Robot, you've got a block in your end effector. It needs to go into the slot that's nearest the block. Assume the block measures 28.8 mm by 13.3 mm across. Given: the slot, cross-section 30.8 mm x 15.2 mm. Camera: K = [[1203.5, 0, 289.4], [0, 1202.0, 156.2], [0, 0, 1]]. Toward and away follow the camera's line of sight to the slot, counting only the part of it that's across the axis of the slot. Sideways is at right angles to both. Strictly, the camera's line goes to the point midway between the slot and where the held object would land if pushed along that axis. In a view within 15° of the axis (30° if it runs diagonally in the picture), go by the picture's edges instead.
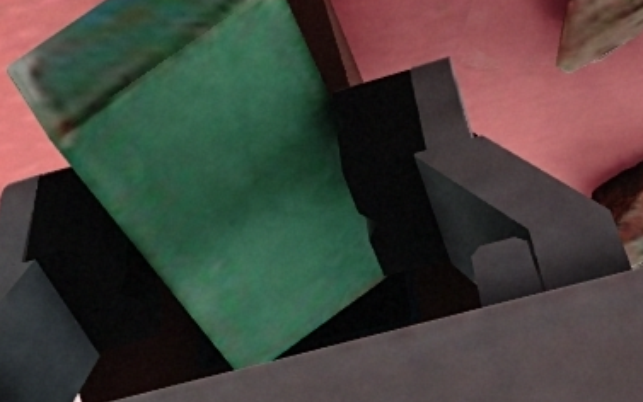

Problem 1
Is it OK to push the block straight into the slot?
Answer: No. Roll the block 26.6 degrees clockwise, as seen from its rear end. Then guide it straight in.

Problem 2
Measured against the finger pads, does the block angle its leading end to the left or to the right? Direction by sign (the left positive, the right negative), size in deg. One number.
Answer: 0.0

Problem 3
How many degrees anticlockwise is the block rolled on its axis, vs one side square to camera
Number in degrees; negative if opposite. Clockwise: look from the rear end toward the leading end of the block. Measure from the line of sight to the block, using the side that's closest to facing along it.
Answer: 4.6

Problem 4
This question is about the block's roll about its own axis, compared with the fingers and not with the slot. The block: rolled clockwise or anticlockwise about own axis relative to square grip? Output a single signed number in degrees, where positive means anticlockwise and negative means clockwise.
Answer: 24.6

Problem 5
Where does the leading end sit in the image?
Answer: [302, 292]

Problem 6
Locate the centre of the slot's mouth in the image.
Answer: [302, 296]

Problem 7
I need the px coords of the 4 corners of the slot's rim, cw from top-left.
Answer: [202, 274], [396, 229], [412, 319], [207, 364]

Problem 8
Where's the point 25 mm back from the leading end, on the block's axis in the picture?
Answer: [248, 204]

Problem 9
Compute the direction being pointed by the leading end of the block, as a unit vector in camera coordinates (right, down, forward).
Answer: [0.29, 0.55, 0.79]

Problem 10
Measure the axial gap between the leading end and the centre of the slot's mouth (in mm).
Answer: 1.1 mm

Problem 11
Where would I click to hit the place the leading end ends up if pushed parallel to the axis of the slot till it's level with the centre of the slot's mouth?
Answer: [305, 295]
